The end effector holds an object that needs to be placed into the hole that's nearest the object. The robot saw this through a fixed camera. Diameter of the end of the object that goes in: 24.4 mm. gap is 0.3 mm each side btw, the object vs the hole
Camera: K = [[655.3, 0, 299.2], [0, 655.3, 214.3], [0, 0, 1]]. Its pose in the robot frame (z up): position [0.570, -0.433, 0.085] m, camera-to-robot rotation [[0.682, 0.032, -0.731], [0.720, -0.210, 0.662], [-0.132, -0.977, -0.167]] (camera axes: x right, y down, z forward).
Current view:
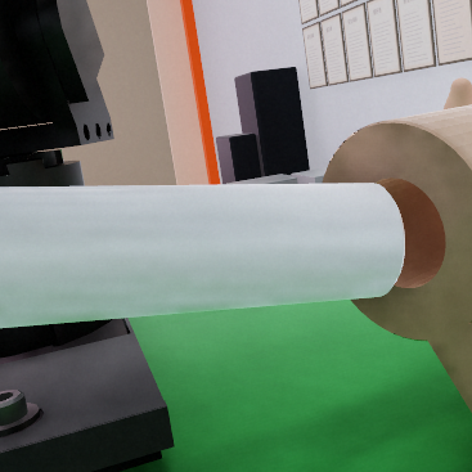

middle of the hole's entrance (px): [397, 233]
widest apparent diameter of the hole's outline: 113 px
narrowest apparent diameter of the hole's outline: 86 px
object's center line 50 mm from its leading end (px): [143, 250]
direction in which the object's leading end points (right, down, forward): [0.93, -0.03, 0.36]
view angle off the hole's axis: 41 degrees
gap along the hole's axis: 6.2 mm
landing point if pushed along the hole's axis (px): [397, 232]
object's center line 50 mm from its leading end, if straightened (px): [186, 310]
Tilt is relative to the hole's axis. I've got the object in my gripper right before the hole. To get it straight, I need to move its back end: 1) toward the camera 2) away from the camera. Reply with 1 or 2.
1
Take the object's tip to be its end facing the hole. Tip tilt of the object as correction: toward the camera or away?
As correction, the tip should be tilted 18° away from the camera.
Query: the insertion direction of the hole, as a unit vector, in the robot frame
[0.00, 1.00, 0.00]
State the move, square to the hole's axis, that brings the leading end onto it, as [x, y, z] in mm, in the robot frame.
[0.0, 0.0, -0.2]
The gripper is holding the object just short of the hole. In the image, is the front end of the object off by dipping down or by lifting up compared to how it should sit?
down
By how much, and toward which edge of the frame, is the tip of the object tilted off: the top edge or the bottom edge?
15° toward the bottom edge
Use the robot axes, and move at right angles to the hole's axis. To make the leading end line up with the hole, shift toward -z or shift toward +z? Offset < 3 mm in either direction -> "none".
none
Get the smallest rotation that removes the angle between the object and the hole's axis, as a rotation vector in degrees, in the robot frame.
[9, 0, 22]
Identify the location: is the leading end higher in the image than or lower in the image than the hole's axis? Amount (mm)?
higher, 0.2 mm
